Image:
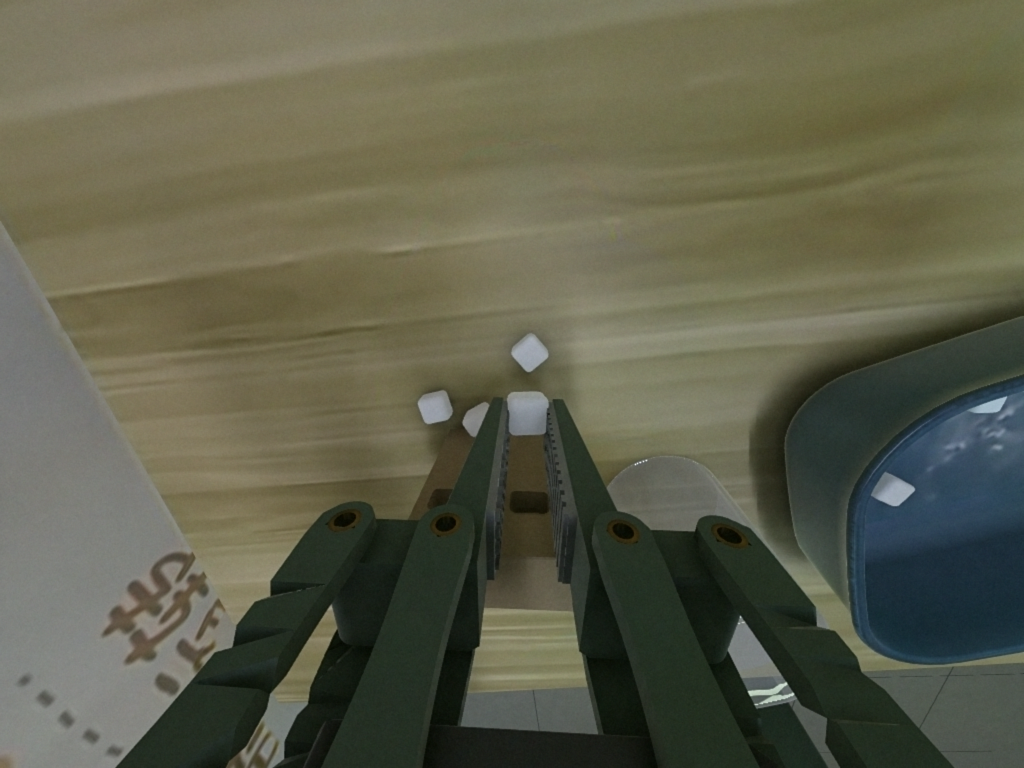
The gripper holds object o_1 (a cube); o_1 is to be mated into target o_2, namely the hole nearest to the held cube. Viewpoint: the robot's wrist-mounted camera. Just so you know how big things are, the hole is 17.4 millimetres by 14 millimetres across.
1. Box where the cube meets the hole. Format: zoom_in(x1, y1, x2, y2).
zoom_in(440, 370, 620, 550)
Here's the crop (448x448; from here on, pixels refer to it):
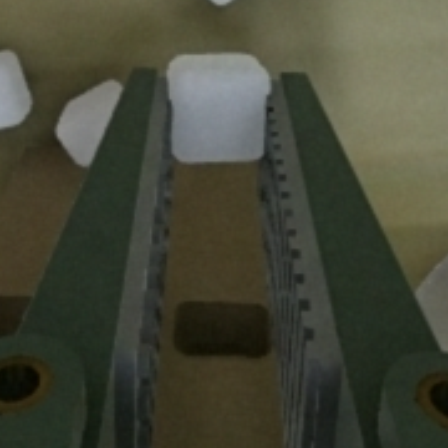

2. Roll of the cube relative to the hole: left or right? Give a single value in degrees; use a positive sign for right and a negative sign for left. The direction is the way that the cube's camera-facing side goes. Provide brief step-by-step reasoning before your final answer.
Across its leading end, its midline runs from (169, 152) to (259, 149)
Matched to the hole, that would run from (169, 149) to (260, 152)
So it's rolled about 10° right
Answer: 10

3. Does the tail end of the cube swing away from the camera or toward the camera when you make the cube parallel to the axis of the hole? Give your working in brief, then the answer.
If it were straight, the cube would be seen about 62° from end-on
It's seen about 66° from end-on
Its tail end leans 66 - 62 = 4° away from the camera, so its leading end points toward the camera
Answer: toward

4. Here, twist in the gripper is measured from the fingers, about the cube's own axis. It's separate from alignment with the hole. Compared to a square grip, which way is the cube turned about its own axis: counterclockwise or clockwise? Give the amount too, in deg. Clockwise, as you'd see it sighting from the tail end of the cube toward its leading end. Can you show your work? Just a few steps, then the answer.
Across its leading end, its midline runs from (169, 152) to (259, 149)
Square in the fingers, that would run from (169, 149) to (260, 152)
So it's rolled about 9° counterclockwise
Answer: 9 degrees counterclockwise

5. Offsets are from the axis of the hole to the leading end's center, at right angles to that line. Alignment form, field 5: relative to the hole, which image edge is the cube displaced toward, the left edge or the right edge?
Left edge

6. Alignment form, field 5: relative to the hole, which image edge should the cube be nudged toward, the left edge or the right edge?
Right edge

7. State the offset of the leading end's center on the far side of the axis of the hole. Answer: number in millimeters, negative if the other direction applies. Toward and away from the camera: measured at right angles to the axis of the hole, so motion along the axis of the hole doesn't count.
6.9

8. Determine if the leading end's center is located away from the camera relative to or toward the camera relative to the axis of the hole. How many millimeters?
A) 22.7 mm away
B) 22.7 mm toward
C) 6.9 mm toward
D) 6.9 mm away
D

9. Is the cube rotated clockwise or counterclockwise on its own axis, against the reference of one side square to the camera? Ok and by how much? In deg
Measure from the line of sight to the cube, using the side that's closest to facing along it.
11 degrees counterclockwise
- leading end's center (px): (215, 150)
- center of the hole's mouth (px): (222, 327)
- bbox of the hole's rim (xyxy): [171, 300, 274, 358]
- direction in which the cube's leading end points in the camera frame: [-0.02, 0.96, 0.28]

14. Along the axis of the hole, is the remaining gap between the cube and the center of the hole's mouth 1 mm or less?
no
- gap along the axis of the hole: 31.7 mm
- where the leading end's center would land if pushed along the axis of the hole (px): (211, 301)
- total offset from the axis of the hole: 7.3 mm
